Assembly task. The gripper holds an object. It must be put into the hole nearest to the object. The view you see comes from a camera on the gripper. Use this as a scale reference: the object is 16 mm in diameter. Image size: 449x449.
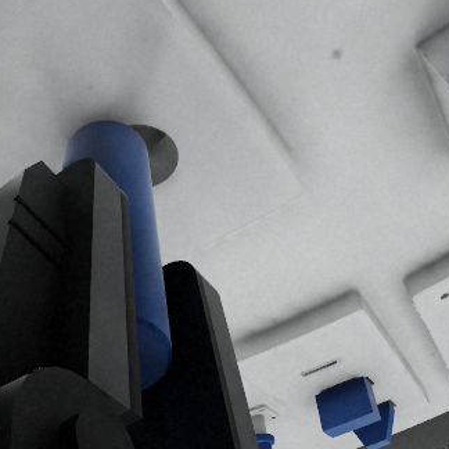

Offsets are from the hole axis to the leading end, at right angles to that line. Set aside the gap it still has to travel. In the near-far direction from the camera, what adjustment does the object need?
Move it farther from the camera.
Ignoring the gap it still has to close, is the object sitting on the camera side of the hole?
Yes
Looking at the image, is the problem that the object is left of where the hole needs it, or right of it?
It's left of it.
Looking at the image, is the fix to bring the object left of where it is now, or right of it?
The fix is to bring it right.
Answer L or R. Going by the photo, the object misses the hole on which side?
L
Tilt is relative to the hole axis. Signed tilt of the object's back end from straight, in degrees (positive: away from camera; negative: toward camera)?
-11°
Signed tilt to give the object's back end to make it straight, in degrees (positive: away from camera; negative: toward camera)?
+11°
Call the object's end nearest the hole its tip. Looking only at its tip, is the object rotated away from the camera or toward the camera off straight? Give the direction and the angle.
Away from the camera, 11°
